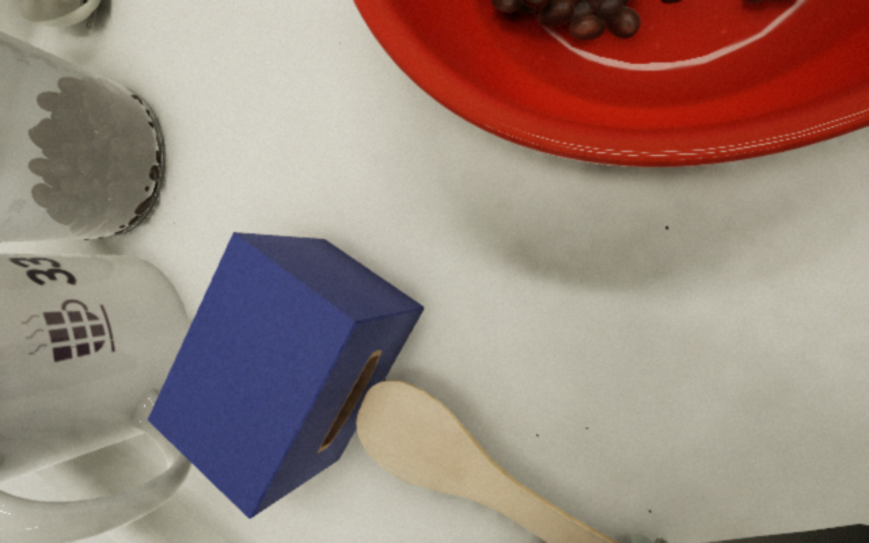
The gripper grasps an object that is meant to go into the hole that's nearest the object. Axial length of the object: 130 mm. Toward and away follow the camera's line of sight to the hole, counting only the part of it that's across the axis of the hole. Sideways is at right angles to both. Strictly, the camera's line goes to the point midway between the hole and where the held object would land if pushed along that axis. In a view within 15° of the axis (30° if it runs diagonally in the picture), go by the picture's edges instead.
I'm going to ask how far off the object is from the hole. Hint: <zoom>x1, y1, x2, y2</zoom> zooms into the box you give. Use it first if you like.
<zoom>190, 133, 600, 543</zoom>
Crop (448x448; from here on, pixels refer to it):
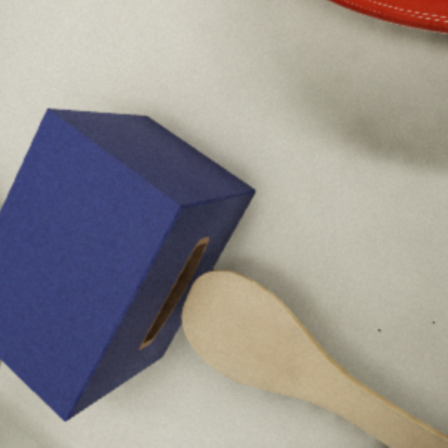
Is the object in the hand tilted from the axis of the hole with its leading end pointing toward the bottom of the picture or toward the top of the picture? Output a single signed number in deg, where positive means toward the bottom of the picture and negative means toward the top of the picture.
5
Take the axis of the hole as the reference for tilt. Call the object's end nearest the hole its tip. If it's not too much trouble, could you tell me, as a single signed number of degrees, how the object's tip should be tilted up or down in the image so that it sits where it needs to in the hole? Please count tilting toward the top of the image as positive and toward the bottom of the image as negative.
+5°
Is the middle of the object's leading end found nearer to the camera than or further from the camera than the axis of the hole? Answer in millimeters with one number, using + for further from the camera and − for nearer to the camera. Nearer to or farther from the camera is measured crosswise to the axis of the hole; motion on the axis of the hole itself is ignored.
4.2
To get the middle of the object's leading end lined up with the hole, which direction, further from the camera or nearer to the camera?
Nearer
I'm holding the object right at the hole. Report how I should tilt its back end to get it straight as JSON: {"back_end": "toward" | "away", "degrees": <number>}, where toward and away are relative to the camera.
{"back_end": "away", "degrees": 3}
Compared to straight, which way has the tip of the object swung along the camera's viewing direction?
Away from the camera
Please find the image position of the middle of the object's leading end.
(188, 294)
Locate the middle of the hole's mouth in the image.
(176, 292)
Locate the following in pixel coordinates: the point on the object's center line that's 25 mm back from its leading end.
(257, 338)
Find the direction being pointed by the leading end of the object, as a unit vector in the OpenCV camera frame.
[-0.84, -0.43, 0.33]
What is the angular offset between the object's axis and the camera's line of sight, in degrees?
71
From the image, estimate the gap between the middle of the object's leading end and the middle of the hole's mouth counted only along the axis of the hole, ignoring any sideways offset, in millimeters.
2.0
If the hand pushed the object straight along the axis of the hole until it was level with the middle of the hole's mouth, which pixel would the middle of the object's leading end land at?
(183, 290)
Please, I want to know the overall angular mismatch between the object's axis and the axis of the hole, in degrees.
6
